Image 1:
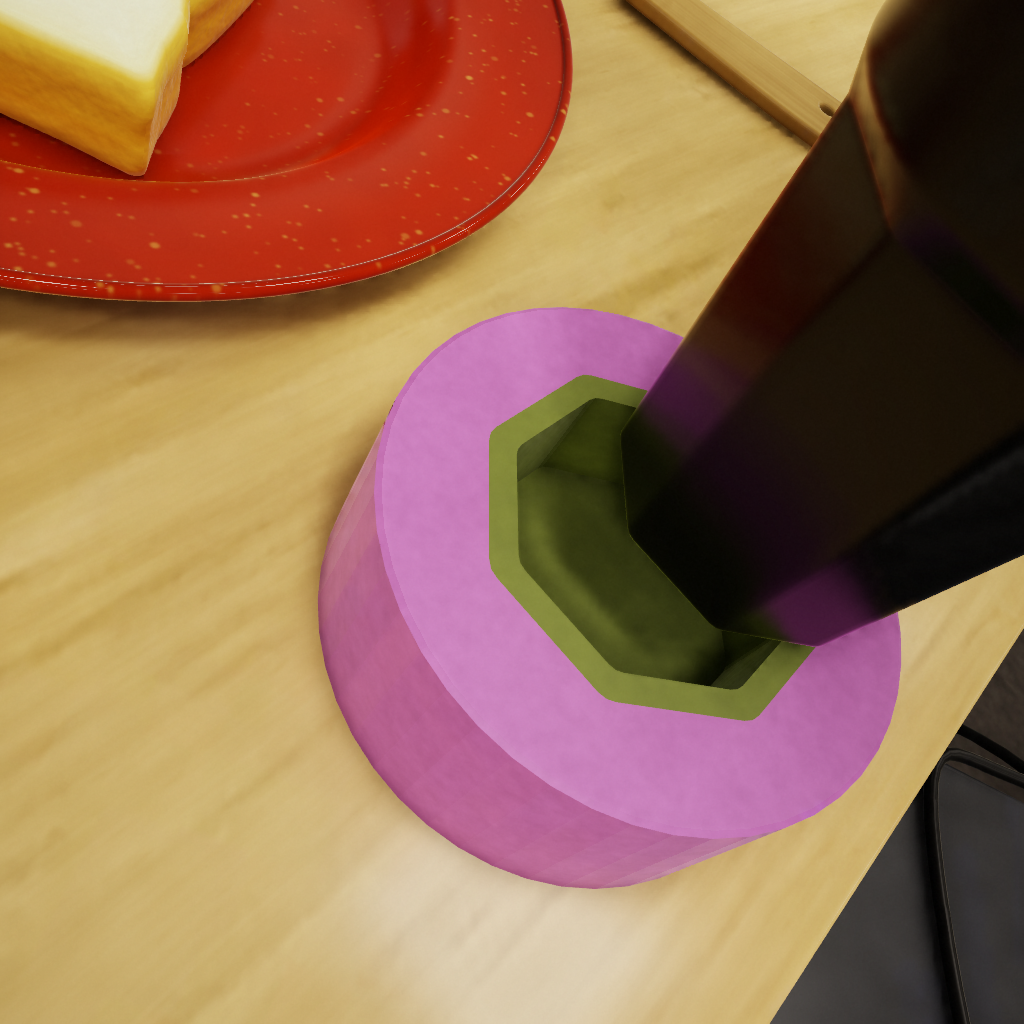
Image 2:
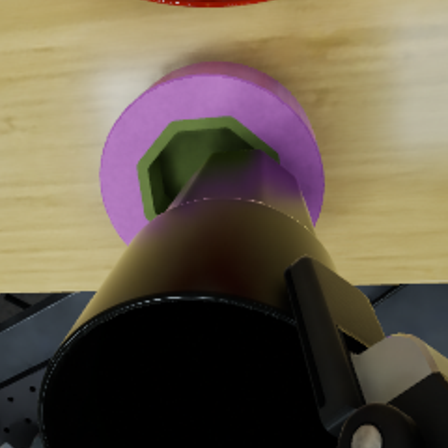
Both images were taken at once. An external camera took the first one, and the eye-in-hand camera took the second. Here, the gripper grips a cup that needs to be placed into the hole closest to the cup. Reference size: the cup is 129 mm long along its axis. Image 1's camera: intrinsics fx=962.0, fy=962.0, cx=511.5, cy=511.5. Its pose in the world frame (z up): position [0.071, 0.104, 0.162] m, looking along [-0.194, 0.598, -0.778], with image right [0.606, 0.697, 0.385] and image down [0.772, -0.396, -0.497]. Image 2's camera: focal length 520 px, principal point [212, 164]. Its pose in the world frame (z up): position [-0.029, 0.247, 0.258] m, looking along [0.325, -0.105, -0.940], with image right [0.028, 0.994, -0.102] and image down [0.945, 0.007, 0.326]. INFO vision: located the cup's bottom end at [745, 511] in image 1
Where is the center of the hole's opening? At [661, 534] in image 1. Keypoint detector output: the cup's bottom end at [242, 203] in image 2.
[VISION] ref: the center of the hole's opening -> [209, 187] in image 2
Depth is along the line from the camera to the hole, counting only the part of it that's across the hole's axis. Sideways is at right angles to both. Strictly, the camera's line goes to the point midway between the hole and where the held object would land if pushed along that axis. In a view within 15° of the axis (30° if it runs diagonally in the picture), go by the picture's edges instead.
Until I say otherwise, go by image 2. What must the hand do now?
Shift the cup 16 mm left and 2 mm closer to the camera. Then push it straight in.
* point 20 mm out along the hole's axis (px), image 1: [725, 473]
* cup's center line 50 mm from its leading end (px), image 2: [233, 259]
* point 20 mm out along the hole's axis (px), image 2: [204, 204]
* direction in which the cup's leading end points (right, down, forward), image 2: [0.11, -0.33, 0.94]
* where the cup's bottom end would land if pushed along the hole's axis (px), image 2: [242, 199]
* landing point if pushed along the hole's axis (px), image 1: [730, 524]

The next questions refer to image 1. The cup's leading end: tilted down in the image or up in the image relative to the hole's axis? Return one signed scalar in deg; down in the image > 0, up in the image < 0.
0
